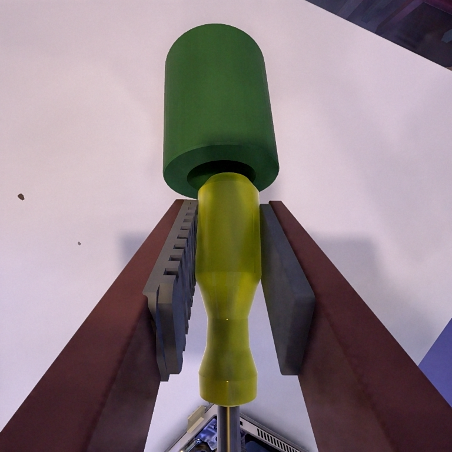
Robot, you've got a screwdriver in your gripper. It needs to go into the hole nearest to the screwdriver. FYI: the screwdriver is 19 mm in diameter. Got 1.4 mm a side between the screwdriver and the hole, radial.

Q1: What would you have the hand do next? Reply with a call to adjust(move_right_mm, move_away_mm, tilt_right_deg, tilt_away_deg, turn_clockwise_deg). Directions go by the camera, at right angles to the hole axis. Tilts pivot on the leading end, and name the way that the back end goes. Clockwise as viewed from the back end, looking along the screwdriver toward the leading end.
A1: adjust(-2.0, -0.3, 3, 1, 0)

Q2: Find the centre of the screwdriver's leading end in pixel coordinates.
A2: (228, 182)

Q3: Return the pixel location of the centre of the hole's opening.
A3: (221, 179)

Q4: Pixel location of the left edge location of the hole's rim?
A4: (187, 181)

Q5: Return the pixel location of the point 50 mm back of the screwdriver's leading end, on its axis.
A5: (228, 359)

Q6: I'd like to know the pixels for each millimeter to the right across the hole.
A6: 3.2

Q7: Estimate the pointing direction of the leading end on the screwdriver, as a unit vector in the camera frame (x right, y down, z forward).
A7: [0.00, -0.95, 0.30]

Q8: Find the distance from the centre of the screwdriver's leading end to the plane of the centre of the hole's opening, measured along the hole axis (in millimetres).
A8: 1.2 mm

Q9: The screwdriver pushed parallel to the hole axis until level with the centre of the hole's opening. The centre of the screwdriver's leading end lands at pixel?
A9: (228, 179)

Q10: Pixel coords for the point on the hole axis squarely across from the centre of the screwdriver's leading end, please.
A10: (221, 182)

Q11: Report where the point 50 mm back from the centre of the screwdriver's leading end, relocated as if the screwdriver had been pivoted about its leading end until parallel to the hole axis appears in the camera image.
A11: (240, 358)

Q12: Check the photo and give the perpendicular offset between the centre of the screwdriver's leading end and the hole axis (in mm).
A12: 2.1 mm
